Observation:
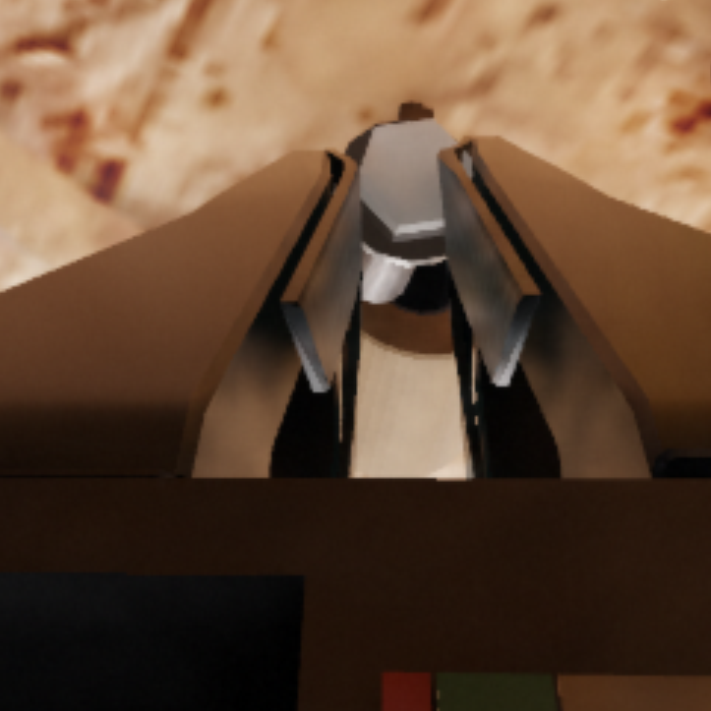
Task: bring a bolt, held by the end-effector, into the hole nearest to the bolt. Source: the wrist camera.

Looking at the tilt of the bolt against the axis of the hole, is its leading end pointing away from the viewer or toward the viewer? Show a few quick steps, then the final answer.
Leading end at (375, 271)
20 mm back along its center line: (405, 196)
If it were straight, that would be at (407, 130)
The difference has a component of 54.8 px toward the viewer
At about 7.89 px/mm, that's 54.8 / 7.89 = 6.9 mm
Its tail end leans asin(6.9 / 20) = 20° that way, so its leading end points away from the viewer
Final answer: Away
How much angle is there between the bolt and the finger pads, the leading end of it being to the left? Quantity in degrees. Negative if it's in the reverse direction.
9
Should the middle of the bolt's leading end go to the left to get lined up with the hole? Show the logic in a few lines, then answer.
Leading end at (375, 271), hole at (419, 278)
Gap along the axis ≈ 2.9 mm
Pushed straight in, it lands at (370, 290)
Its miss has a component of 44.3 px to the left
Scale that way ≈ 9.94 px/mm
Offset = 44.3 / 9.94 = 4.5 mm
Final answer: No
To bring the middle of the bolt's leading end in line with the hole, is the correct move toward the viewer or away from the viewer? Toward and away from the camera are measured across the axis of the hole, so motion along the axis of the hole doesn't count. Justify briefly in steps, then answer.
Leading end at (375, 271), hole at (419, 278)
Gap along the axis ≈ 2.9 mm
Pushed straight in, it lands at (370, 290)
Its miss has a component of 23.6 px toward the viewer
Scale that way ≈ 7.56 px/mm
Offset = 23.6 / 7.56 = 3.1 mm
Final answer: Away
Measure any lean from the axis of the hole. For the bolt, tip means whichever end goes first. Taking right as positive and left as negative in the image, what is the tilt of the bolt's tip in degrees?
-4°
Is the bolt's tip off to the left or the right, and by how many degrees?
The left, 4°
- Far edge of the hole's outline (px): (426, 248)
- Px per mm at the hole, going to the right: 9.9
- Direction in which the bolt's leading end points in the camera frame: [-0.07, 0.48, 0.88]
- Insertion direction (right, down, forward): [-0.10, 0.75, 0.65]
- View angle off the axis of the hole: 41°
